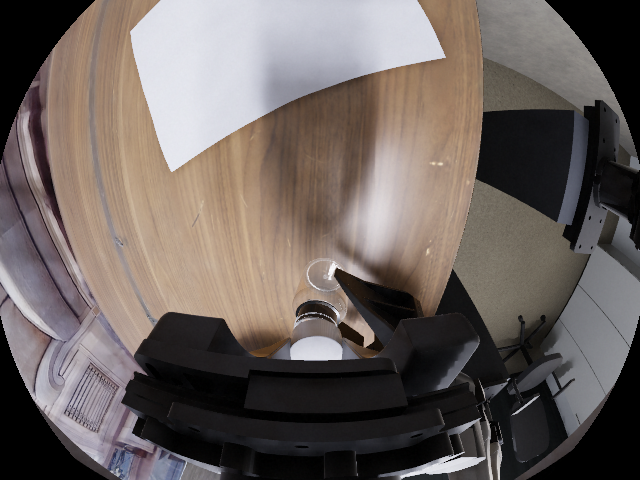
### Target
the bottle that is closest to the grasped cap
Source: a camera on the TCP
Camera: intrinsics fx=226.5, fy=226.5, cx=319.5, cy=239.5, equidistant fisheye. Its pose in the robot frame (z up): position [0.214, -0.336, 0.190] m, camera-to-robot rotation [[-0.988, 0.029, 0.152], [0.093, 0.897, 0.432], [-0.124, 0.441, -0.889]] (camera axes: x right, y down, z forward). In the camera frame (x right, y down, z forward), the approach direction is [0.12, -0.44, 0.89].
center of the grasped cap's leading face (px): (317, 338)
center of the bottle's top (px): (314, 333)
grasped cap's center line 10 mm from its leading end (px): (317, 347)
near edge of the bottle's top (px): (317, 318)
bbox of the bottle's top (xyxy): [293, 318, 336, 346]
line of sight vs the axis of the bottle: 51°
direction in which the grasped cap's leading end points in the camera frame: [-0.02, -0.32, 0.95]
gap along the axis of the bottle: 4.4 mm
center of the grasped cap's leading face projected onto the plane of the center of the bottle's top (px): (318, 333)
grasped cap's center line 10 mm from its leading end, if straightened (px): (315, 348)
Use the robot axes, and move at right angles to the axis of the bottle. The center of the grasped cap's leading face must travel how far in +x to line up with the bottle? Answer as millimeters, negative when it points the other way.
2.6
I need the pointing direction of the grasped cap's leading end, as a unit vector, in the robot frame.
[0.15, 0.12, -0.98]
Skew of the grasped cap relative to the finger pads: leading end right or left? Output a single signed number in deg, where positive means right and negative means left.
-1
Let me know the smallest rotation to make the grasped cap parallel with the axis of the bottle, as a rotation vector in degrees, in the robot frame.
[-7, 9, 0]
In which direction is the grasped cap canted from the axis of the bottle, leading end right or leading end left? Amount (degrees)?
7° left
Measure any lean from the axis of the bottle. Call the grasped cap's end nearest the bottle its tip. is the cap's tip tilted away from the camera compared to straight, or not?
yes
